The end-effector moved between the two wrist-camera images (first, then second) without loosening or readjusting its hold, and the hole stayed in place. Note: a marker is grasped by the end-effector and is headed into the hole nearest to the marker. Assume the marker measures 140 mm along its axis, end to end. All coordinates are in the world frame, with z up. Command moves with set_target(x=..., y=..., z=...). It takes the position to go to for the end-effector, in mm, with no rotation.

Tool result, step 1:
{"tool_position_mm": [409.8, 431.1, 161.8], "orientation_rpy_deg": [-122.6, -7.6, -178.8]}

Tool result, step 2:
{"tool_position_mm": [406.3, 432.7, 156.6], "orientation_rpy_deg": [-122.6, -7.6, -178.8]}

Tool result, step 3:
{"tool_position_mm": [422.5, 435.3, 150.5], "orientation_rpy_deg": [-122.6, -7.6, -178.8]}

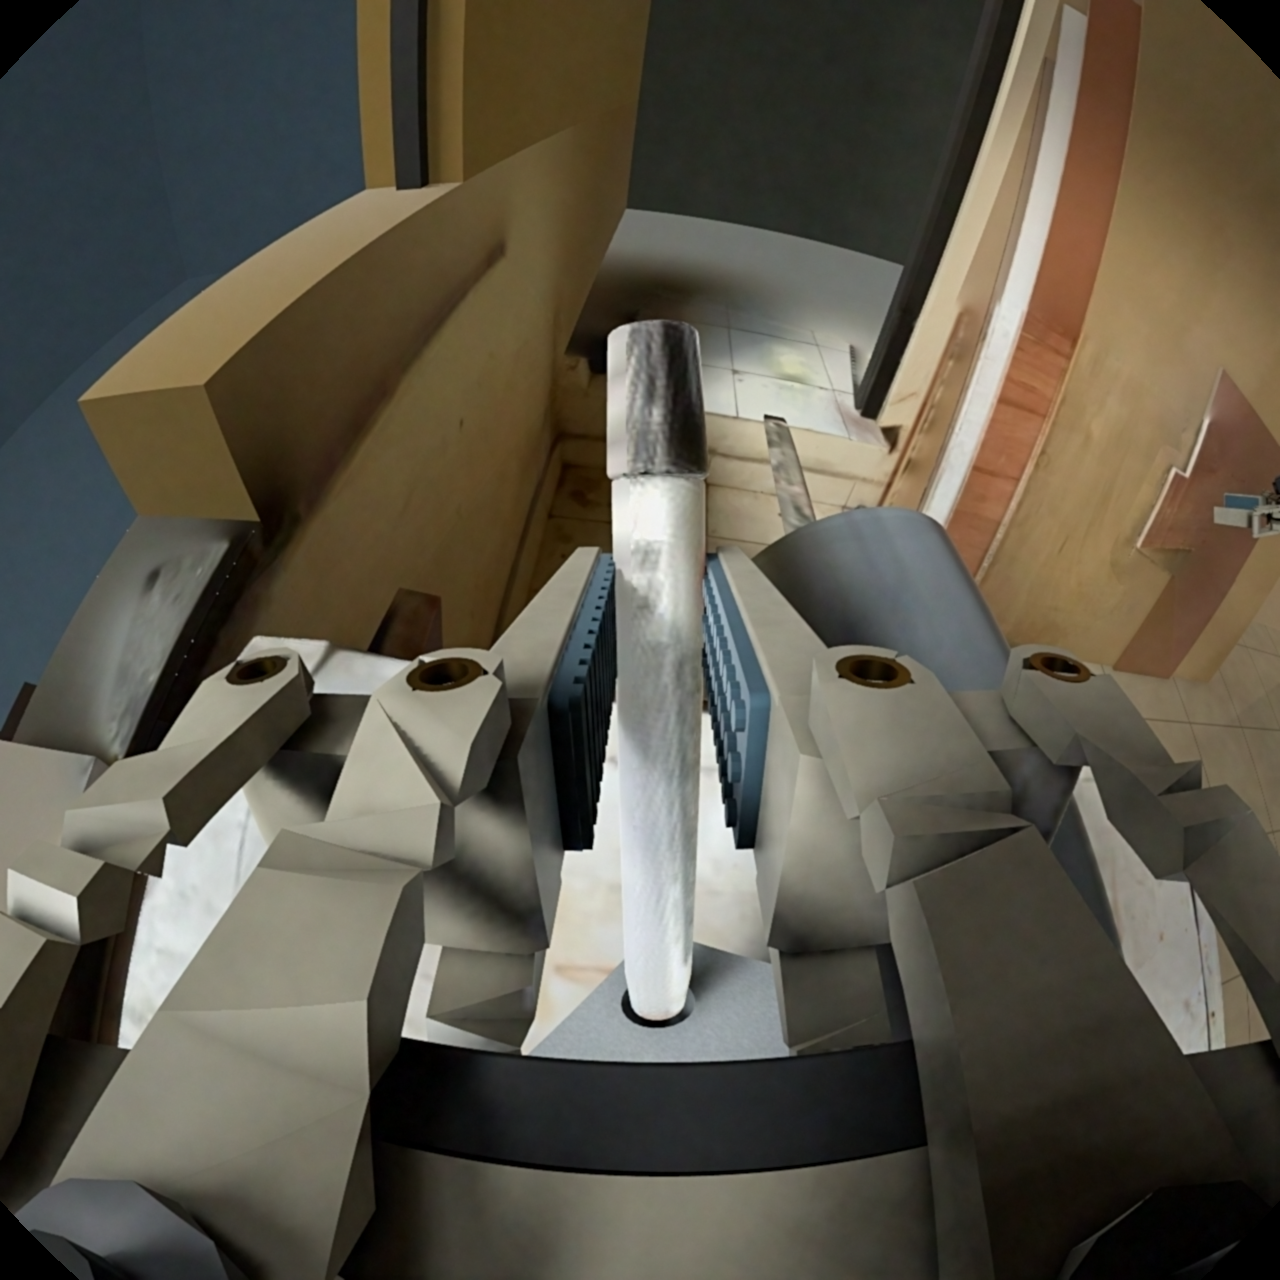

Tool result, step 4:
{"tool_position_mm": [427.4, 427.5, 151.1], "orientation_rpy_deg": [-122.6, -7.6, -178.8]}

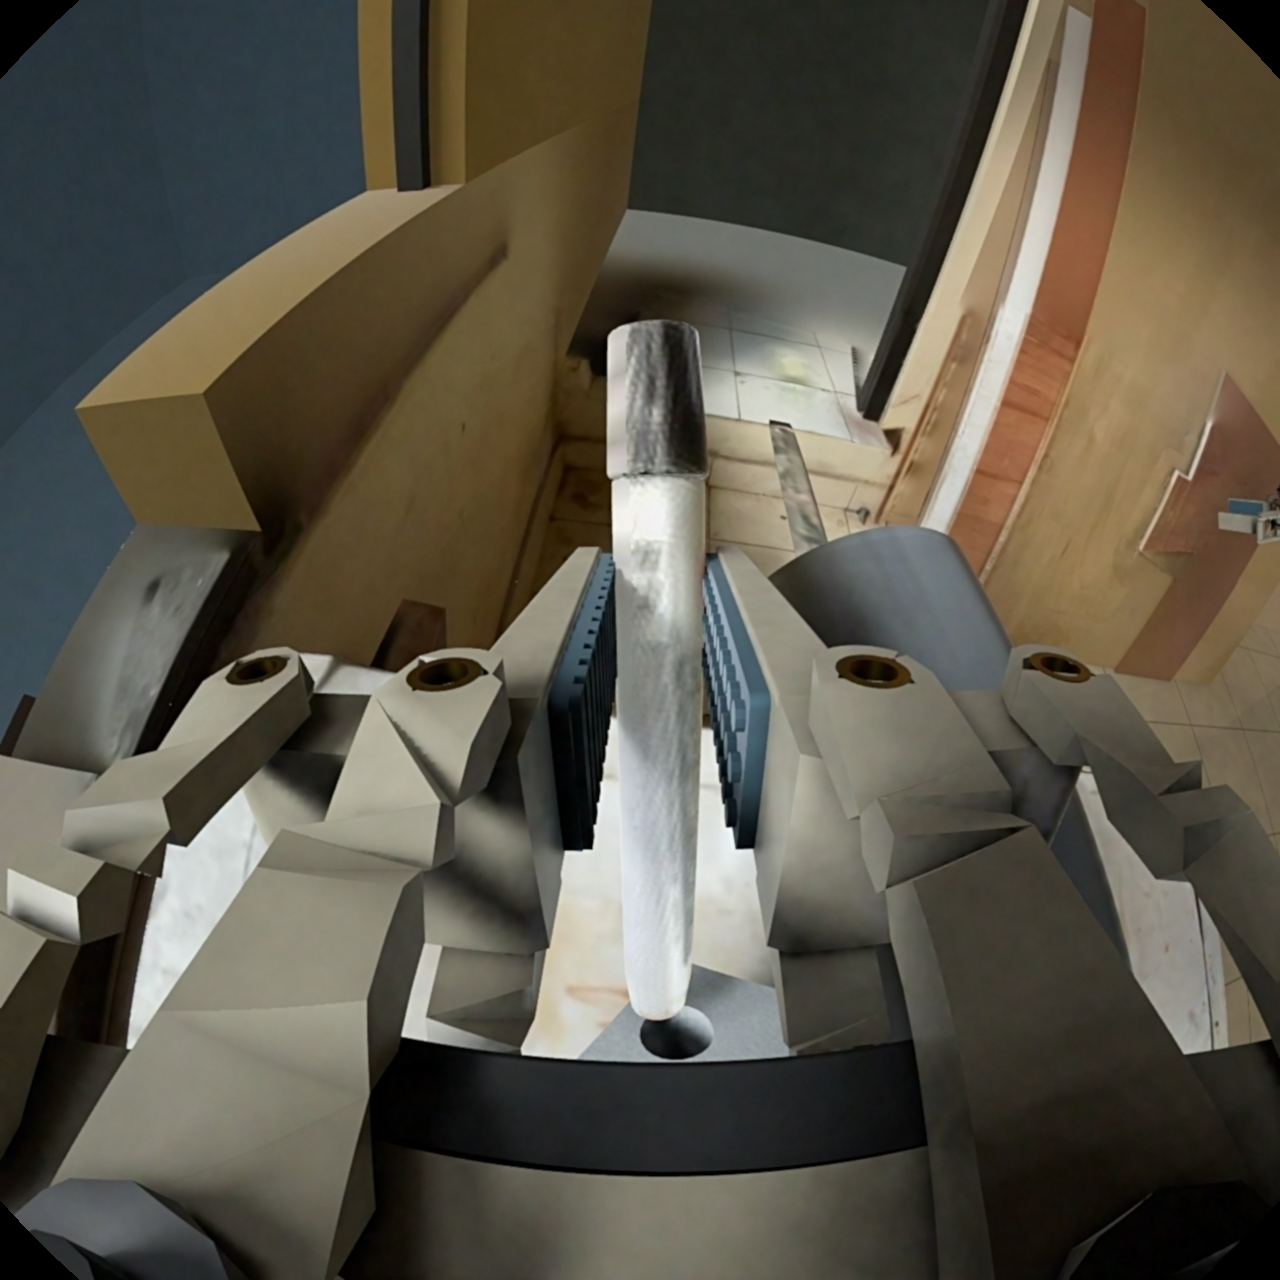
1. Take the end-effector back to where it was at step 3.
set_target(x=422.5, y=435.3, z=150.5)
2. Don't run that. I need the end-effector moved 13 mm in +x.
set_target(x=440.4, y=427.5, z=151.1)
